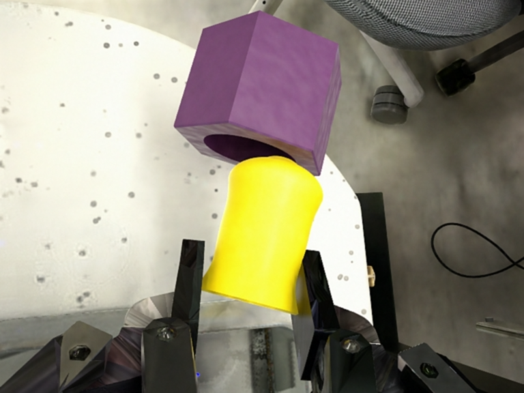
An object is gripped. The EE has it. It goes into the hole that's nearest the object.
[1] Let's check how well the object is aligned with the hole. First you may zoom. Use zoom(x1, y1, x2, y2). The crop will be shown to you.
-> zoom(110, 80, 400, 370)
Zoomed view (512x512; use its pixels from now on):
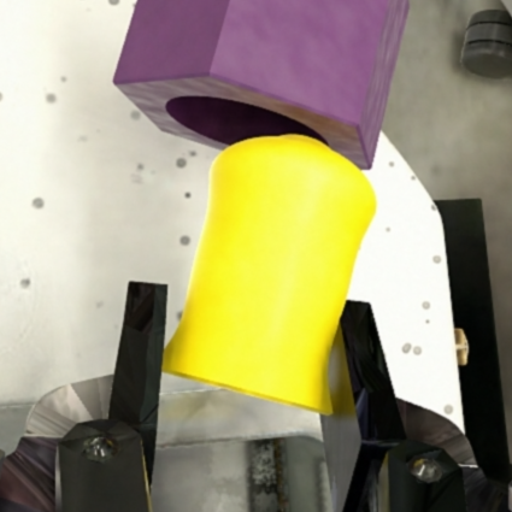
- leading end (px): (305, 141)
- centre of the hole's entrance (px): (247, 129)
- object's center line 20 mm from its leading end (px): (280, 238)
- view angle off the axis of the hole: 75°
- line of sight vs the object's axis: 71°
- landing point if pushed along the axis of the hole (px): (307, 131)
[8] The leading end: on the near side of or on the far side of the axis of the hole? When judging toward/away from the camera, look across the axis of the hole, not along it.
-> near side
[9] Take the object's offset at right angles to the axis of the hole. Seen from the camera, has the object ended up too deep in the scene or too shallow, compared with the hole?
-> Too shallow
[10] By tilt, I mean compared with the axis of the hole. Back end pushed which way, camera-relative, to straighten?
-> Away from the camera.
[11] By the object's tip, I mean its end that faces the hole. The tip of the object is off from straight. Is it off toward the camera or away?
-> away
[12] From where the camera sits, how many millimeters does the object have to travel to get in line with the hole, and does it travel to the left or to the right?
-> 12.0 mm, to the left
